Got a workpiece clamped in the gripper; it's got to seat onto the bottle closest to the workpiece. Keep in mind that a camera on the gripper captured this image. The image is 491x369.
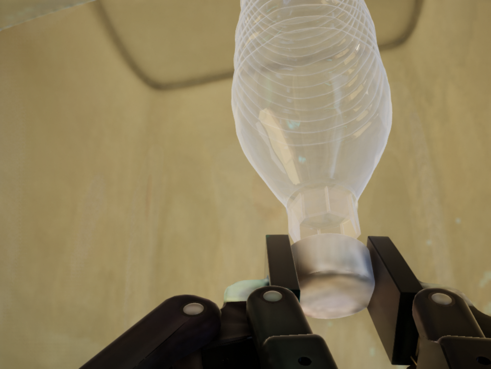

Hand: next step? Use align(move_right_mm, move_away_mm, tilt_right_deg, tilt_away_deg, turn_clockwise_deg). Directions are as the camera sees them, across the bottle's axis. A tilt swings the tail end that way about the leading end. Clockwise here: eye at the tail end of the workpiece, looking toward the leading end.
align(0.4, -4.4, -1, 0, 0)
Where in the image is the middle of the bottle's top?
(324, 233)
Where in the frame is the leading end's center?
(325, 258)
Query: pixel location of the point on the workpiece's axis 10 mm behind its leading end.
(328, 285)
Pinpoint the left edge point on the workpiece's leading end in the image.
(281, 262)
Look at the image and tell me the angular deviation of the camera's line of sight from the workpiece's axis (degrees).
55
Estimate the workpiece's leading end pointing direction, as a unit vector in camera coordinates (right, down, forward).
[0.01, -0.73, 0.69]
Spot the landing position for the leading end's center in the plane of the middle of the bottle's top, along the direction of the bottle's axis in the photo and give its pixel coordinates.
(324, 241)
